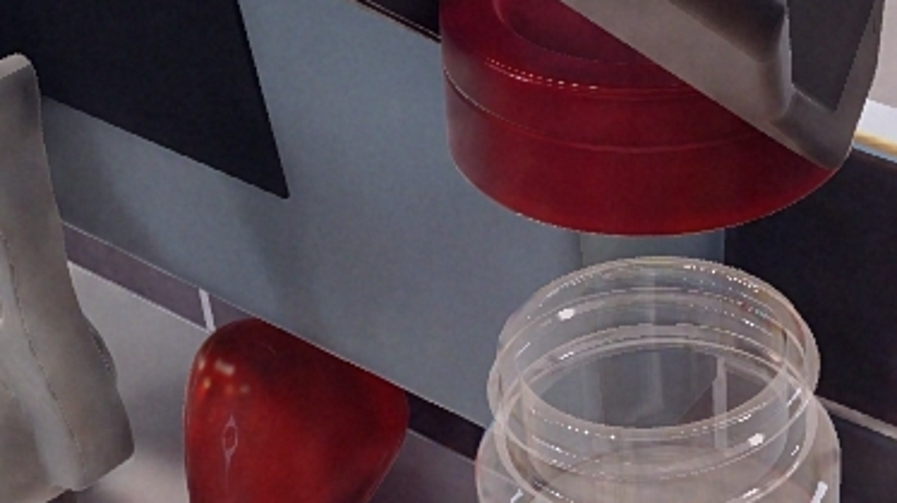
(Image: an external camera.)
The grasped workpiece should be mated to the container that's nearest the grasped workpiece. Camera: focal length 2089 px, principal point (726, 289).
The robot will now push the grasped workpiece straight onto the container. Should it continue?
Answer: Yes. It's lined up and straight, so push it straight on.
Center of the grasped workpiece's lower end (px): (651, 126)
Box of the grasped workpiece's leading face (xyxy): [447, 30, 853, 238]
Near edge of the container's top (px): (655, 439)
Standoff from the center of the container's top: 30.1 mm
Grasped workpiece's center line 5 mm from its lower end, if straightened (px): (649, 86)
